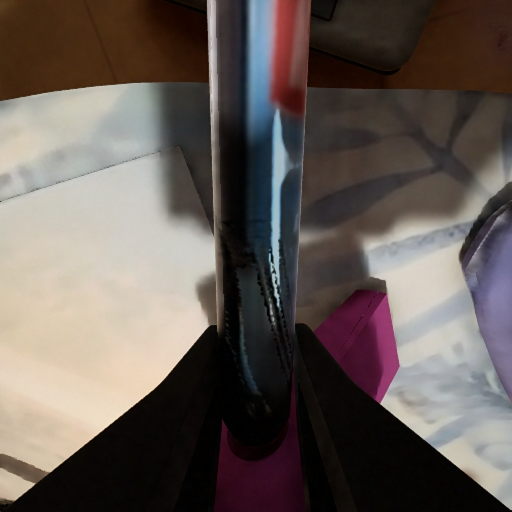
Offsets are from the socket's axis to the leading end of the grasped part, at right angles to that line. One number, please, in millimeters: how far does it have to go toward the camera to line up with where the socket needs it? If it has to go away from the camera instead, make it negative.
-12 mm

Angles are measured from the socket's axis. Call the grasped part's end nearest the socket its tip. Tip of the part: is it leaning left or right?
Left.

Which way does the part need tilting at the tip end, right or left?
Right

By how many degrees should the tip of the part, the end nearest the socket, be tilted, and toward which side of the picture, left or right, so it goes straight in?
16° to the right

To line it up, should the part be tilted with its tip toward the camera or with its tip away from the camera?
Tilt it 3° with its tip away from the camera.
